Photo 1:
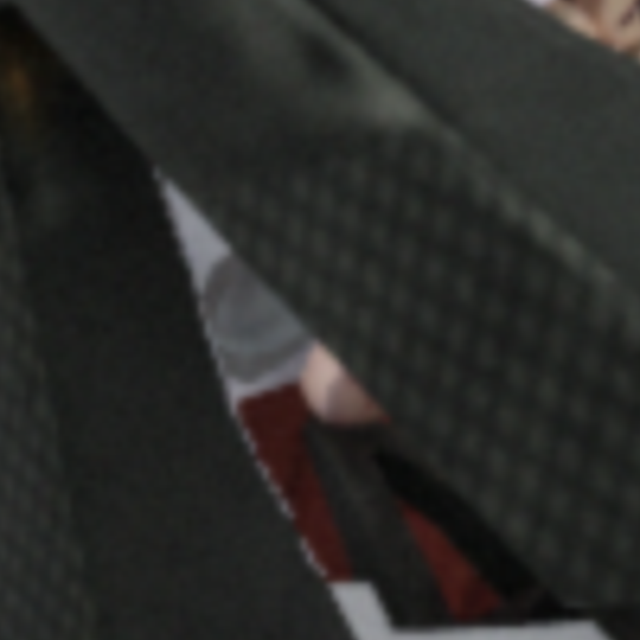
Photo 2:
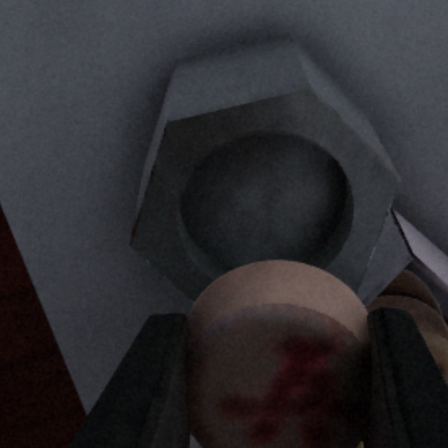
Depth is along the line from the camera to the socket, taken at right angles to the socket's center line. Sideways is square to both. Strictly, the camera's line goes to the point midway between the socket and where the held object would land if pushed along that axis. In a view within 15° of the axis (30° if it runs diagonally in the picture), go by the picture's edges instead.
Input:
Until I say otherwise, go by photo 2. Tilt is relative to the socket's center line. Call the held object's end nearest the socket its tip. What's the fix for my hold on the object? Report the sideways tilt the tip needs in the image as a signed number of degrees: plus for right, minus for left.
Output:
-6°
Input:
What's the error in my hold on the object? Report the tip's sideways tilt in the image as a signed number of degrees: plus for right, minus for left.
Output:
6°
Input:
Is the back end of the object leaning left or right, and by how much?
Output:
Left, 6°
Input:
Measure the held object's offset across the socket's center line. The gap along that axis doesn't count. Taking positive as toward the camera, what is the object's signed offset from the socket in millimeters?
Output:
-6.1 mm
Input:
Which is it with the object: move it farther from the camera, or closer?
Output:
Move it closer to the camera, 6.1 mm.
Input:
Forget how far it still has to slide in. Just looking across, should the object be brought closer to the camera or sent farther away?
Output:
closer
